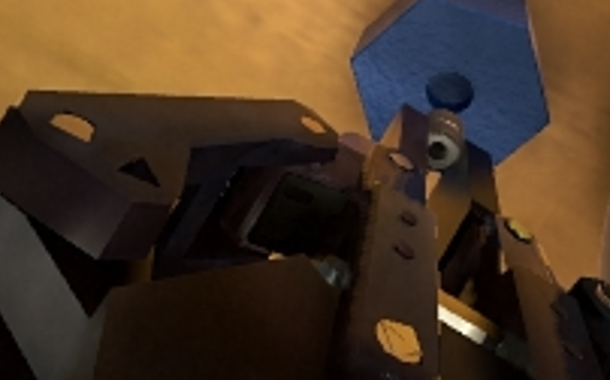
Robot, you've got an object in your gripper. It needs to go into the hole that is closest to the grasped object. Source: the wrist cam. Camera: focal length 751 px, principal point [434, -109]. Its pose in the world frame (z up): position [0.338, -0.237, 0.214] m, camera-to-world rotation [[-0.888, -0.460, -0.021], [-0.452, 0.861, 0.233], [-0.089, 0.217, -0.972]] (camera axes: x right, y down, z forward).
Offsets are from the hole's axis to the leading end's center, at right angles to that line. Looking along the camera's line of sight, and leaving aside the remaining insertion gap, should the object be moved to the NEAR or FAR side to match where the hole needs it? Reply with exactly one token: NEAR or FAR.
FAR
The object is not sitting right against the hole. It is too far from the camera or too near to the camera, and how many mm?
Too near to the camera, by 3.3 mm.
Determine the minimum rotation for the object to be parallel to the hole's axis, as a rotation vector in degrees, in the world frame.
[1, -1, 0]
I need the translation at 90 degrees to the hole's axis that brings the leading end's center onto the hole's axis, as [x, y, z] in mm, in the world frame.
[-1.7, 2.9, 0.0]
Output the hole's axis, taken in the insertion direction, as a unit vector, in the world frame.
[0.00, 0.00, -1.00]
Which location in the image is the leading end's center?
[441, 128]
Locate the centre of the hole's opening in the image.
[449, 92]
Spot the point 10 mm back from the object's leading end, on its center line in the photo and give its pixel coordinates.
[437, 151]
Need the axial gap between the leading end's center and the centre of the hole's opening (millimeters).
25.0 mm
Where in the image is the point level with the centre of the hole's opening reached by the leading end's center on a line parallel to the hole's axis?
[448, 81]
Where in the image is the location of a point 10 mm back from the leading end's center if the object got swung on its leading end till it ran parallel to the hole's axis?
[438, 151]
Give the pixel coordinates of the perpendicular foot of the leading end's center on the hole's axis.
[442, 141]
